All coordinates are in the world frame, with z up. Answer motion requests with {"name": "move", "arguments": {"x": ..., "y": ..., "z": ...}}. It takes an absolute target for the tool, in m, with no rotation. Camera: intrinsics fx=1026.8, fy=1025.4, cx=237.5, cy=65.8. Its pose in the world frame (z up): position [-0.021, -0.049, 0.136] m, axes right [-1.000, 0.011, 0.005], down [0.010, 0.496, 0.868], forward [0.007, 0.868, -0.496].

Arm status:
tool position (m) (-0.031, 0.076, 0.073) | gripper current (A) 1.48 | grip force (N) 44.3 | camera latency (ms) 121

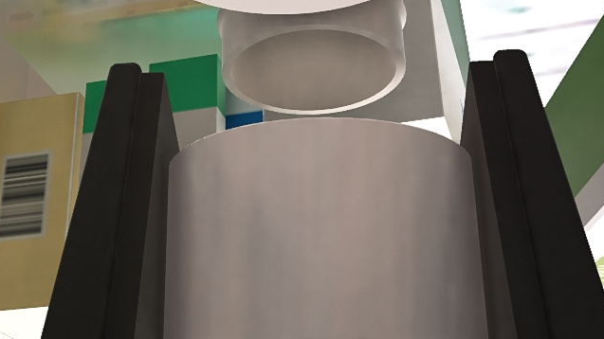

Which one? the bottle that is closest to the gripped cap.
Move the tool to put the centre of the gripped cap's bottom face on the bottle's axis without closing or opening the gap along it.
{"name": "move", "arguments": {"x": -0.031, "y": 0.076, "z": 0.073}}
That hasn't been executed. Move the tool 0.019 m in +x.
{"name": "move", "arguments": {"x": -0.012, "y": 0.076, "z": 0.073}}
